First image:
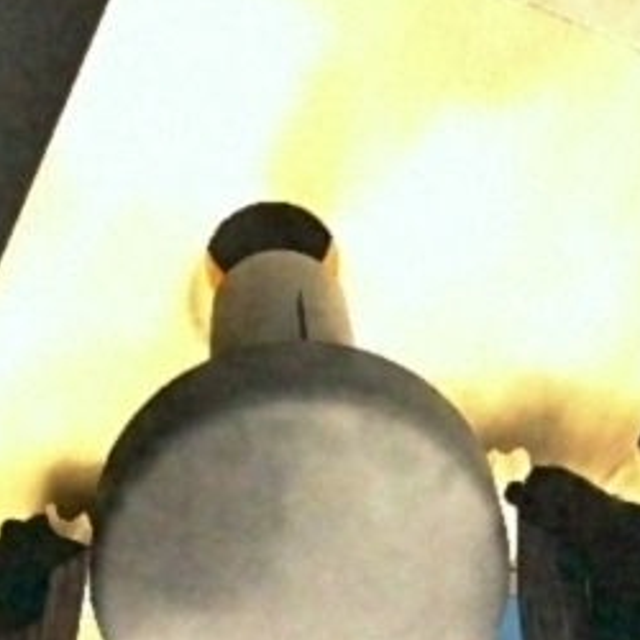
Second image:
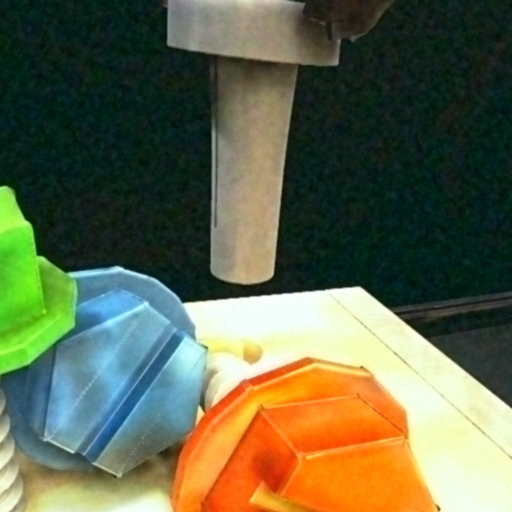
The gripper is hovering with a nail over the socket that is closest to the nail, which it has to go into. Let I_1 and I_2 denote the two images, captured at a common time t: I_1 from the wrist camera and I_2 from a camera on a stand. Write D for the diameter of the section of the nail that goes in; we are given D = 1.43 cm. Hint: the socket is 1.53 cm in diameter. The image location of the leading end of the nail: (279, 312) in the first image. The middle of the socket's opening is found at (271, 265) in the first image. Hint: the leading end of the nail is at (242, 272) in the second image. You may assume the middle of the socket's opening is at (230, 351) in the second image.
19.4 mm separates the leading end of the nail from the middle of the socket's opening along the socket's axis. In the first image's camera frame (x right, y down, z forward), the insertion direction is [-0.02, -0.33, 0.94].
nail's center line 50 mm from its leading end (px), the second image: (255, 28)
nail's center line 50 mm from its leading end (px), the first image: (298, 555)
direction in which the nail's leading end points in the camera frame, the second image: [-0.11, 0.90, 0.42]
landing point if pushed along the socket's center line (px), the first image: (272, 246)
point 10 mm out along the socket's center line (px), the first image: (274, 298)
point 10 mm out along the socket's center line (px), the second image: (232, 312)
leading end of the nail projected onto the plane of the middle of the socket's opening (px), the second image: (237, 348)

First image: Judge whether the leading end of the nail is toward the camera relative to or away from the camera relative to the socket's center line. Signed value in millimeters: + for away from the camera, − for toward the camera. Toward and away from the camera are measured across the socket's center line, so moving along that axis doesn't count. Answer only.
-2.3
